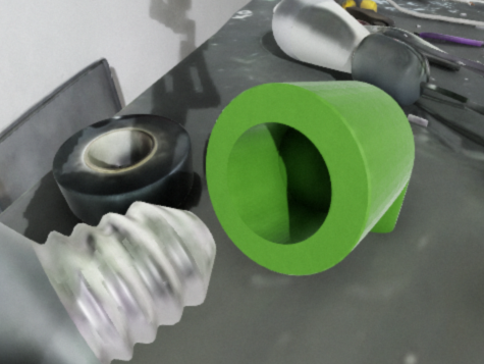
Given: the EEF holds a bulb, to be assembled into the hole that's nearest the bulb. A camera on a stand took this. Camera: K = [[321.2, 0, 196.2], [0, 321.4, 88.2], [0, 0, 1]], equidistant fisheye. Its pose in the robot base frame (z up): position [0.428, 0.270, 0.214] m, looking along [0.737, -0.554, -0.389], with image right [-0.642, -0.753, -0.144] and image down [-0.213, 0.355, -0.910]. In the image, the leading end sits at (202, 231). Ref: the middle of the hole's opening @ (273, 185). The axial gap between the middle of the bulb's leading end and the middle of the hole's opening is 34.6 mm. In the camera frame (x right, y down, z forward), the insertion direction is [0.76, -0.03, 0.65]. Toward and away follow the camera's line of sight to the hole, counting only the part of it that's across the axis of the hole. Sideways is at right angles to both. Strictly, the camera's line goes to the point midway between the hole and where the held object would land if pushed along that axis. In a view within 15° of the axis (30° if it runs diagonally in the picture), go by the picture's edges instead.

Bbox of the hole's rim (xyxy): [226, 122, 331, 244]
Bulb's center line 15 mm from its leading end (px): (109, 284)
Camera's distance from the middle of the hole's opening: 8.0 cm
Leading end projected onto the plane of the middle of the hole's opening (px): (320, 175)
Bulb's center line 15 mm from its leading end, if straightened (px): (104, 265)
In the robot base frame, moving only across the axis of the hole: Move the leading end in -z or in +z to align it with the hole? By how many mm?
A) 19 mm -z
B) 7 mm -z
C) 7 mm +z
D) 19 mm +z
B
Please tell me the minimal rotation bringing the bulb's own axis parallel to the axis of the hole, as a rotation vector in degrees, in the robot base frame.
[13, 0, -1]
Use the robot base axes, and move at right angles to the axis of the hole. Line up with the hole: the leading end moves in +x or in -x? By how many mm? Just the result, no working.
+x, 12 mm
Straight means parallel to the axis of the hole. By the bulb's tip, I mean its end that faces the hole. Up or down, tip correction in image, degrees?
Down 10°
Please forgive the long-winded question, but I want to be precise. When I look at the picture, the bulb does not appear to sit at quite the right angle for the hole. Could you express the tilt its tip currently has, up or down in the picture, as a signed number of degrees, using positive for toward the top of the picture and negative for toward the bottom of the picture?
+10°
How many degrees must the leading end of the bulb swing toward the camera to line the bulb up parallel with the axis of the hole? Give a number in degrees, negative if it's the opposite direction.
-9
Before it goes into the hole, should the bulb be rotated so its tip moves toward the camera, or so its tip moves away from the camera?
It should be rotated so its tip moves away from the camera.
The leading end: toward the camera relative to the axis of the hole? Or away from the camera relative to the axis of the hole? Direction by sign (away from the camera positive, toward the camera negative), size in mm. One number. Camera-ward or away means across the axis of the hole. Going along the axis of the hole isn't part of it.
-13
